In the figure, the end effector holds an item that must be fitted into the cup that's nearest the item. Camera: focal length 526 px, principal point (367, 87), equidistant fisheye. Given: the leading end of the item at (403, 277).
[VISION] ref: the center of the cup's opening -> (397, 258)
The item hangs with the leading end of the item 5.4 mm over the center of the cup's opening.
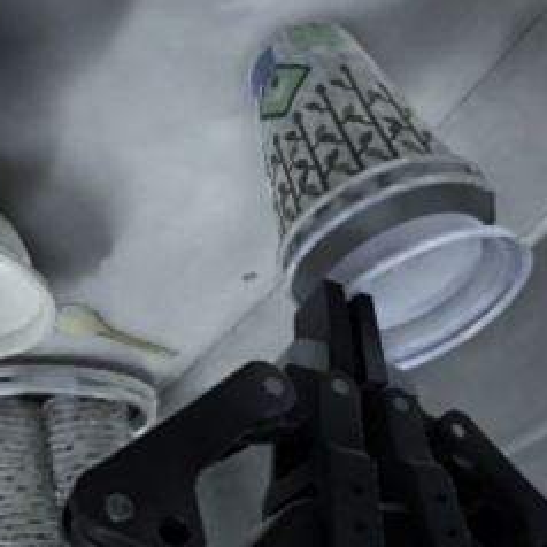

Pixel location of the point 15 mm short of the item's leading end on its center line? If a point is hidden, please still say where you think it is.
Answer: (420, 307)

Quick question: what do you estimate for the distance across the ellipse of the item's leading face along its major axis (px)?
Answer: 190

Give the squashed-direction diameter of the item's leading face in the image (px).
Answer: 88

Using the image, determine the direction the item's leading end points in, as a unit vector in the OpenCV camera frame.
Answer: [-0.38, -0.56, 0.73]

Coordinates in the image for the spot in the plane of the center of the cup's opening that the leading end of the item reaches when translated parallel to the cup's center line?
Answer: (398, 266)

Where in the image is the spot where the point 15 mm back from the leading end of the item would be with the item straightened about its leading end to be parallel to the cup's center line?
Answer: (419, 309)

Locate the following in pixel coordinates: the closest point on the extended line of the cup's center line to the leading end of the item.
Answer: (403, 269)

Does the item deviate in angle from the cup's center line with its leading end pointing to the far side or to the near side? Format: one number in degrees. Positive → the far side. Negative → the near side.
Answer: +3.6

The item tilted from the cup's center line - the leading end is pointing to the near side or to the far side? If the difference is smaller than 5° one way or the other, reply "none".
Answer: none

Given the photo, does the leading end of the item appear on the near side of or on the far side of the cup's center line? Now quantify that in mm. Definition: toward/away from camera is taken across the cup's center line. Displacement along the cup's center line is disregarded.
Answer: 7 mm to the far side

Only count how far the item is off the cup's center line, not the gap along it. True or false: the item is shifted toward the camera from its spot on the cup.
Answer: False

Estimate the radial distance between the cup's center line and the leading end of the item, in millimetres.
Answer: 7
